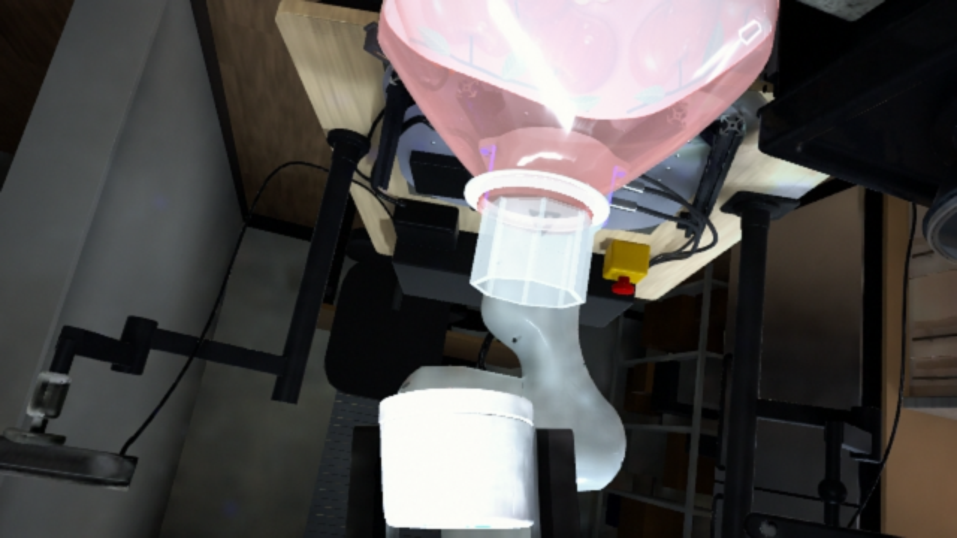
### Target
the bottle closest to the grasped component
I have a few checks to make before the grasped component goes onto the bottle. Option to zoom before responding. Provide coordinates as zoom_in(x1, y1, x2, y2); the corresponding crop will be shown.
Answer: zoom_in(160, 48, 650, 538)
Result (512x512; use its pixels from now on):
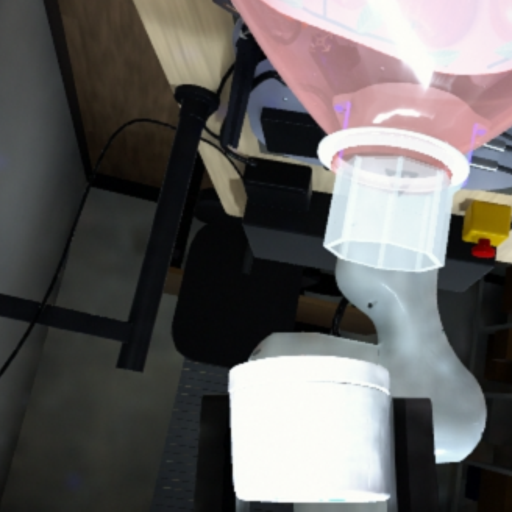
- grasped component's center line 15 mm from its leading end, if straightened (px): (295, 452)
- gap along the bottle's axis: 26 mm
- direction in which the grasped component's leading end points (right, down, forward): [0.00, -0.91, 0.41]
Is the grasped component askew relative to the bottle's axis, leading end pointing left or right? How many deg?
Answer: 10 degrees left
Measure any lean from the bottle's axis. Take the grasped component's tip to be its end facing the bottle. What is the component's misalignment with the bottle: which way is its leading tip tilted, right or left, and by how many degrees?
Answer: Left, 10 degrees
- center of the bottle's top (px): (383, 256)
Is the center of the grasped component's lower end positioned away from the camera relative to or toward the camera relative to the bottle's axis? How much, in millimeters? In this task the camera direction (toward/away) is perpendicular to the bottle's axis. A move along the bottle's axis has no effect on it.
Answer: 2 mm toward
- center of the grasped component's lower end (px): (309, 373)
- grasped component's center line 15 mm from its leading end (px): (308, 453)
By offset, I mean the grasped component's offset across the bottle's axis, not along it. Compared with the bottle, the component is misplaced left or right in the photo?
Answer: Left
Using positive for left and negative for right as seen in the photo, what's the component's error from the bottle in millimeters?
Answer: +11 mm
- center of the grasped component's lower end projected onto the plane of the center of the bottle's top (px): (332, 245)
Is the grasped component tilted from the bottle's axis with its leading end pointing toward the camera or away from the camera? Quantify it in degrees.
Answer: 9 degrees away
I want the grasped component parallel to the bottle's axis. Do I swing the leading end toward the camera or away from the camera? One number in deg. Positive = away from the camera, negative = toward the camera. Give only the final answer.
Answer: -9
